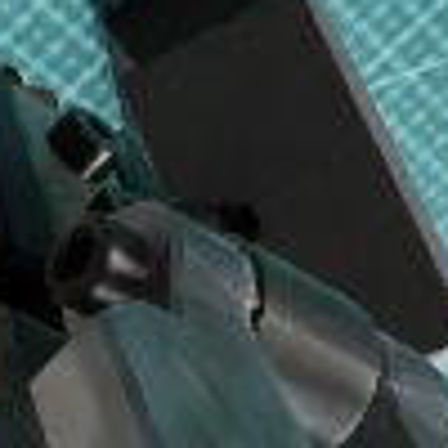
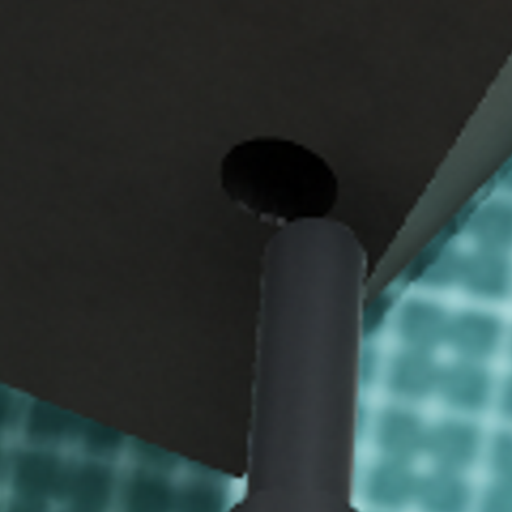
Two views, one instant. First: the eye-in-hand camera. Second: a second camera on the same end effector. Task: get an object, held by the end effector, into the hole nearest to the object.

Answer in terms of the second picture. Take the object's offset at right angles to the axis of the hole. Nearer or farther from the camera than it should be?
farther

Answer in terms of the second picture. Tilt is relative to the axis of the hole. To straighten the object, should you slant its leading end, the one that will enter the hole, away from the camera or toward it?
toward

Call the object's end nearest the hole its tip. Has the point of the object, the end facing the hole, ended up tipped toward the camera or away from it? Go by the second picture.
Away from it

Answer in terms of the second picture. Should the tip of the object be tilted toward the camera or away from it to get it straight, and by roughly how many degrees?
Toward the camera, 2°

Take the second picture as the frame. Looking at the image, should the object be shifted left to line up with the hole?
Yes

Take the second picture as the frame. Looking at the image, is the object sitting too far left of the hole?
No

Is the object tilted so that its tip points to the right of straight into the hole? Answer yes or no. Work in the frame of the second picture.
no

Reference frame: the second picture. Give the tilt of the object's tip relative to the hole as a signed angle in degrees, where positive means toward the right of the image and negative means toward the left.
-8°

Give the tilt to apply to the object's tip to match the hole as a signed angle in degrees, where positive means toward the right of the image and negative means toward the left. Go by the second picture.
+8°
